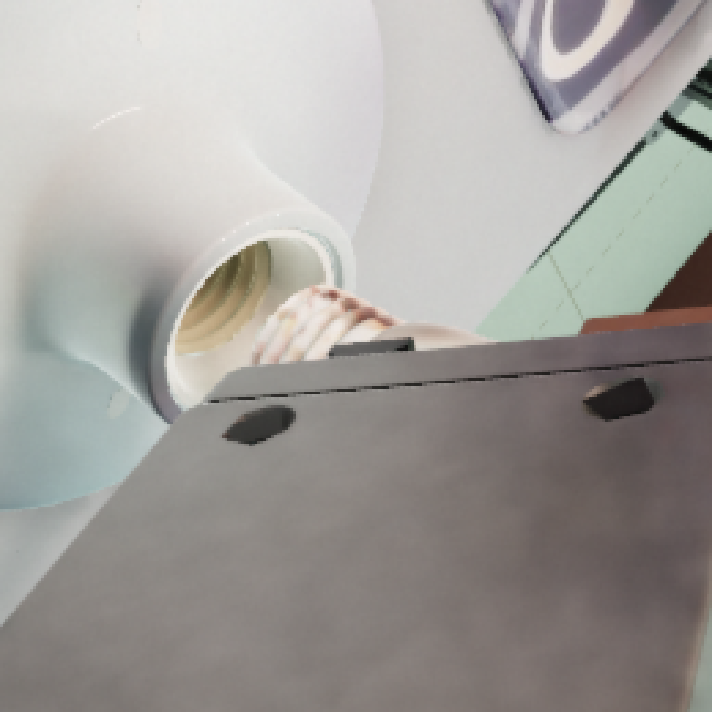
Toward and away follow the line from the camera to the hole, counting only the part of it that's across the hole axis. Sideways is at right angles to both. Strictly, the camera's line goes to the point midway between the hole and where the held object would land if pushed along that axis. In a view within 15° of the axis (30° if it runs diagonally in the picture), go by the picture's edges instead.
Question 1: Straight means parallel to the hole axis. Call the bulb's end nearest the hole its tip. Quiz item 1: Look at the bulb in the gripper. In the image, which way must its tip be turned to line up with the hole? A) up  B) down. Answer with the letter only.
A
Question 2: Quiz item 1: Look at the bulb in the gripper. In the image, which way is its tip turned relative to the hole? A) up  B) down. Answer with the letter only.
B
